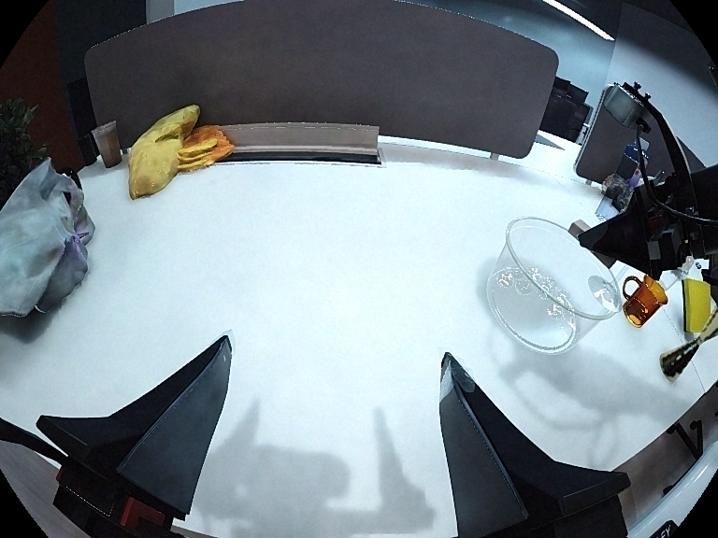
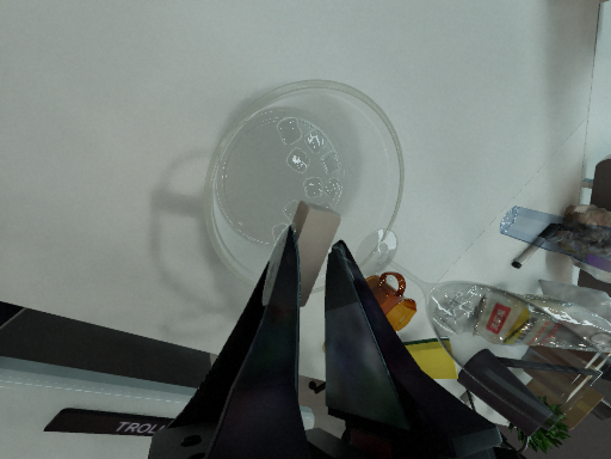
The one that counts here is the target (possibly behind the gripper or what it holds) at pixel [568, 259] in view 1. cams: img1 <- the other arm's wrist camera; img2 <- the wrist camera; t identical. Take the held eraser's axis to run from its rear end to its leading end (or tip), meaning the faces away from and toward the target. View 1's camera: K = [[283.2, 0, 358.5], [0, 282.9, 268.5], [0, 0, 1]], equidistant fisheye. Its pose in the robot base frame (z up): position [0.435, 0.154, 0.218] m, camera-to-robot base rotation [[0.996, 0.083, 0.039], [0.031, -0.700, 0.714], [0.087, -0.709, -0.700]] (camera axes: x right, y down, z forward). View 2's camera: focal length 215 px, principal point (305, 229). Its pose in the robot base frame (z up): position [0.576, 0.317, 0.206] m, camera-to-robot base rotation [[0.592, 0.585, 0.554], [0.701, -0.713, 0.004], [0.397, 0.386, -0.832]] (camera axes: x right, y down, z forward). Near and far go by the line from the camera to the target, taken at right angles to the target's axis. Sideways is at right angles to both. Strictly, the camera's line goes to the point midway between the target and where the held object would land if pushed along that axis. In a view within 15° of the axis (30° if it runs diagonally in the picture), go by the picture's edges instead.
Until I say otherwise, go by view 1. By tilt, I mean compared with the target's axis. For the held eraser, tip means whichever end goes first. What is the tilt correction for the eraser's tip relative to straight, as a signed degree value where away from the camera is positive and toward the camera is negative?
-4°

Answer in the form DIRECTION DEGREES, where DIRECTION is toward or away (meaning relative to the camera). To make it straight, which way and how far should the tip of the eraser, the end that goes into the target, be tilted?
toward 4

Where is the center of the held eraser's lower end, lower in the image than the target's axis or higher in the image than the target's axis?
Lower

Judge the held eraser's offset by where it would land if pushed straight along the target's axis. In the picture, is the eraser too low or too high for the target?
It's too low in the picture.

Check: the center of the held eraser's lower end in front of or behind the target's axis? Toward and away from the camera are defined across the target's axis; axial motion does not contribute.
In front

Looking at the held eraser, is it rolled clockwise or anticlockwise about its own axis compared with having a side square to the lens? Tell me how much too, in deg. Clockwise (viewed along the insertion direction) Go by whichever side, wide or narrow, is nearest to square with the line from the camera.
Clockwise, 10°
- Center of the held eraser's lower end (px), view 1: (591, 247)
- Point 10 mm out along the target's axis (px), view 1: (573, 252)
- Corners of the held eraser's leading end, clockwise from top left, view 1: (567, 231), (575, 227), (615, 263), (608, 269)
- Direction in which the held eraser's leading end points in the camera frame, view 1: [-0.02, 0.70, 0.72]
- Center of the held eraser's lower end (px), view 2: (299, 252)
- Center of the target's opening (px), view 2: (321, 208)
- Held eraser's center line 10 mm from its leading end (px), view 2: (306, 261)
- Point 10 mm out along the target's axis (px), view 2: (328, 212)
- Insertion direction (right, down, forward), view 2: [-0.40, -0.39, 0.83]
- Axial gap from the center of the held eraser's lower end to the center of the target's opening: 40.6 mm
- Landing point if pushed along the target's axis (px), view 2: (277, 223)
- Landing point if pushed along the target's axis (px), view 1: (569, 279)
